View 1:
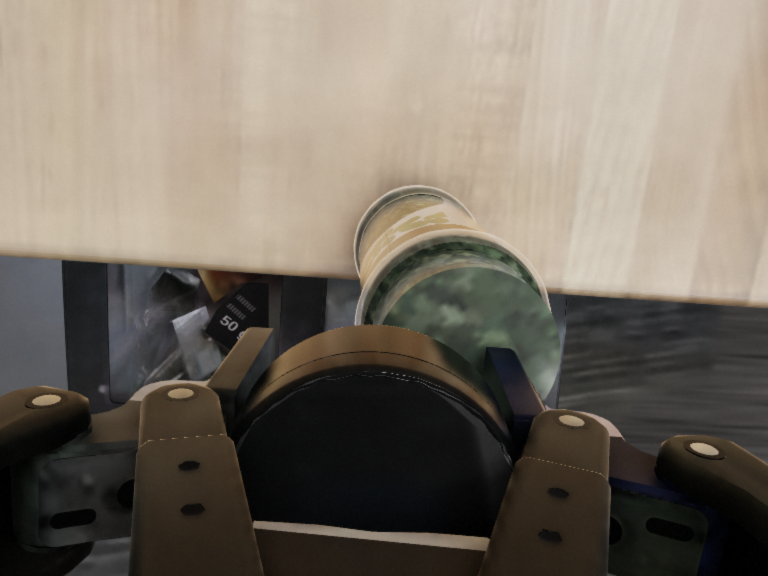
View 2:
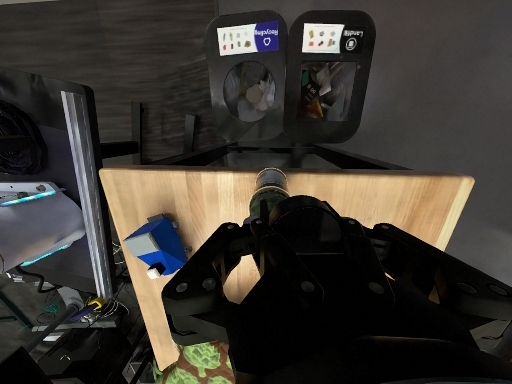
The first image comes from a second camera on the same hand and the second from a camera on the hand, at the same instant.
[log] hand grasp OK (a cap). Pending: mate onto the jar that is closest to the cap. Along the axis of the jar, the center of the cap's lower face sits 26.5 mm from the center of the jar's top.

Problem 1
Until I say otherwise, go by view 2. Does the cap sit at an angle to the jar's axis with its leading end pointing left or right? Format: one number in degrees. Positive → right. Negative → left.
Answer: -3

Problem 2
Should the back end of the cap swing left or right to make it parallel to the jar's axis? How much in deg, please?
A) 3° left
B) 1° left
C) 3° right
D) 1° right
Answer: A

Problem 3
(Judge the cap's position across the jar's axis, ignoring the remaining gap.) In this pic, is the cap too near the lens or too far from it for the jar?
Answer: Too near
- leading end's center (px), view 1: [371, 452]
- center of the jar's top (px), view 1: [467, 357]
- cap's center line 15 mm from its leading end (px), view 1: [369, 498]
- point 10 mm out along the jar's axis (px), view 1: [476, 375]
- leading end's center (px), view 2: [299, 225]
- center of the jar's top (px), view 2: [271, 218]
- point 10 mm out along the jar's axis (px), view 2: [271, 224]
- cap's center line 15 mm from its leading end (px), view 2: [303, 236]
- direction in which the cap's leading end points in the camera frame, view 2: [0.03, -0.33, 0.94]
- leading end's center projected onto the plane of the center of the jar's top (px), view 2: [294, 210]
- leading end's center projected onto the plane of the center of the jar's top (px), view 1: [368, 392]

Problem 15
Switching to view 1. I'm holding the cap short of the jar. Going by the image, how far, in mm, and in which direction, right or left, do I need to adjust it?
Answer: 23.3 mm, right

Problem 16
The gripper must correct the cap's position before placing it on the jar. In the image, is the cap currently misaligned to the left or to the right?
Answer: To the left
